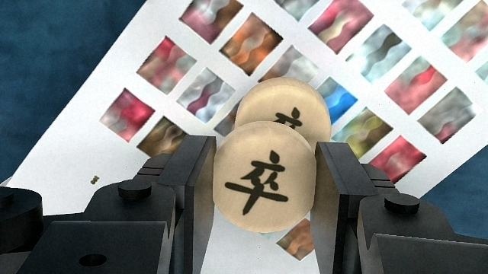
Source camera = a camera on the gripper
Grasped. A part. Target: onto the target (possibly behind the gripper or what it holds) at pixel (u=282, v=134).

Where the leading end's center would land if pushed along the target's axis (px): [265, 148]

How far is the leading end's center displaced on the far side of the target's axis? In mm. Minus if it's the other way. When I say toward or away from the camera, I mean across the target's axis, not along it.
4

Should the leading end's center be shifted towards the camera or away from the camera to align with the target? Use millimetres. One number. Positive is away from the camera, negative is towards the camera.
-4

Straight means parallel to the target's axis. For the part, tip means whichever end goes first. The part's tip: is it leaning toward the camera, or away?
away

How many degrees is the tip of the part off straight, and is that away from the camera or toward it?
10°, away from the camera
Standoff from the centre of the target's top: 11 mm

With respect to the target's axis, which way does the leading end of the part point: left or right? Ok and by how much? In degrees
Left, 1°
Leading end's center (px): [264, 169]
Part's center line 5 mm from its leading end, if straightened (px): [263, 180]
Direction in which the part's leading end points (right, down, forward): [0.04, -0.28, 0.96]
